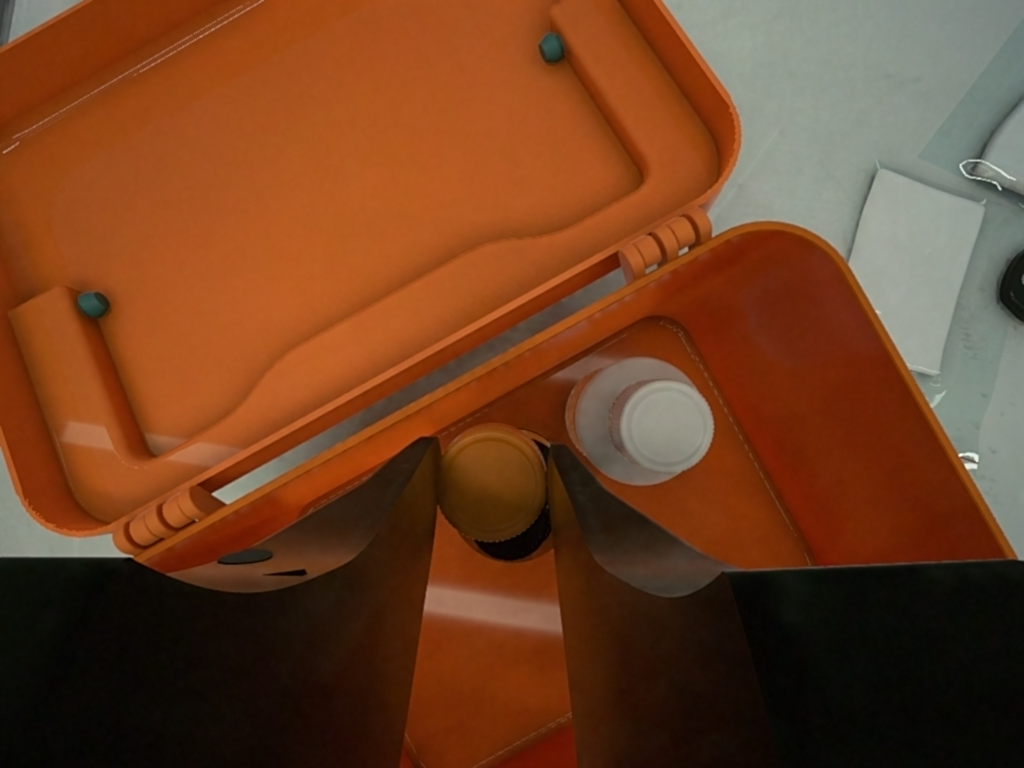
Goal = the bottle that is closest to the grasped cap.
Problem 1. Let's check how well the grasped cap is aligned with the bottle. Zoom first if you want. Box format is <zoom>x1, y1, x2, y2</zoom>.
<zoom>310, 300, 600, 590</zoom>
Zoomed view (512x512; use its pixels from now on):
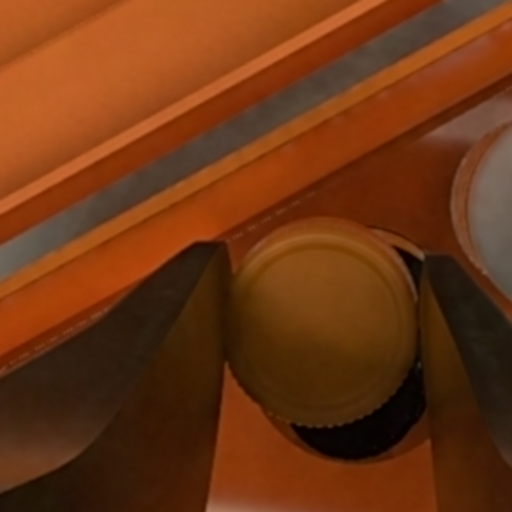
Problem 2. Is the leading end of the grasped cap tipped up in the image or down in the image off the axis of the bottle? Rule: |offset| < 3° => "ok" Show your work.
Leading end at (323, 310)
10 mm back along its center line: (320, 320)
If it were straight, that would be at (319, 319)
The difference has a component of 0.7 px down in the image
At about 6.89 px/mm, that's 0.7 / 6.89 = 0.1 mm
Its tail end leans asin(0.1 / 10) = 1° that way, so its leading end points up in the image
So: ok
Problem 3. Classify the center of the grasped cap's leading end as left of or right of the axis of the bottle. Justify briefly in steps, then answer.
Leading end at (323, 310), bottle at (351, 388)
Gap along the axis ≈ 11.7 mm
Pushed straight on, it lands at (327, 301)
Its miss has a component of 23.9 px left
Scale that way ≈ 6.0 px/mm
Offset = 23.9 / 6.0 = 4.0 mm
So: left
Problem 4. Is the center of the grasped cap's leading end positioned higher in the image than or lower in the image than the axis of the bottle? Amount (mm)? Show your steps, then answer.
Leading end at (323, 310), bottle at (351, 388)
Gap along the axis ≈ 11.7 mm
Pushed straight on, it lands at (327, 301)
Its miss has a component of 87.6 px up in the image
Scale that way ≈ 6.02 px/mm
Offset = 87.6 / 6.02 = 14.6 mm
So: 14.6 mm higher
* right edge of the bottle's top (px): (423, 389)
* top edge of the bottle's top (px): (351, 315)
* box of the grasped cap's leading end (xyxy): [229, 216, 417, 404]
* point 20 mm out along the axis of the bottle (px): (347, 417)
